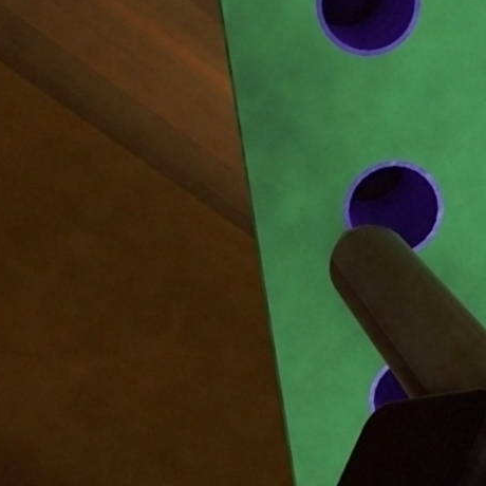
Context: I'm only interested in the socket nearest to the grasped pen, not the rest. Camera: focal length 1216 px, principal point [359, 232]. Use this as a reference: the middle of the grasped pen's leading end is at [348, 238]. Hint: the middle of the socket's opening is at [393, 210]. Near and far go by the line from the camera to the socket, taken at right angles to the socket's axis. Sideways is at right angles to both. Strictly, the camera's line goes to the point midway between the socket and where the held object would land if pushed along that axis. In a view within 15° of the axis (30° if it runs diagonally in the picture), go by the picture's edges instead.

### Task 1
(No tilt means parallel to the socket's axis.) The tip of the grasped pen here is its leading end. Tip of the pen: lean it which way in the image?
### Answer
Right
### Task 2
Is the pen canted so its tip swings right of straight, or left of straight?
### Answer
Left
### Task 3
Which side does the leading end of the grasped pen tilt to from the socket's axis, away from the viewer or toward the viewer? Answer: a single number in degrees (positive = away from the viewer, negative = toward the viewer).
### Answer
-6
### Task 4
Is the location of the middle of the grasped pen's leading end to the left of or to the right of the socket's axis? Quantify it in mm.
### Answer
9 mm left
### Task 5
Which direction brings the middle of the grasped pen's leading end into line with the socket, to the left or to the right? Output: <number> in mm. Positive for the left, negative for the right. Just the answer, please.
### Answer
-9
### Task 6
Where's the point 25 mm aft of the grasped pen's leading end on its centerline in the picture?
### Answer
[394, 296]
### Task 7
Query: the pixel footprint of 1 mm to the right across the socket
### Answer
6.0
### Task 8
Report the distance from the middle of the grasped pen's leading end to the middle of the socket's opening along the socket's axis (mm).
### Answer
16
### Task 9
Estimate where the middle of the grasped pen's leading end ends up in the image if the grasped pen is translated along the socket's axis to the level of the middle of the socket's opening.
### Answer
[337, 212]
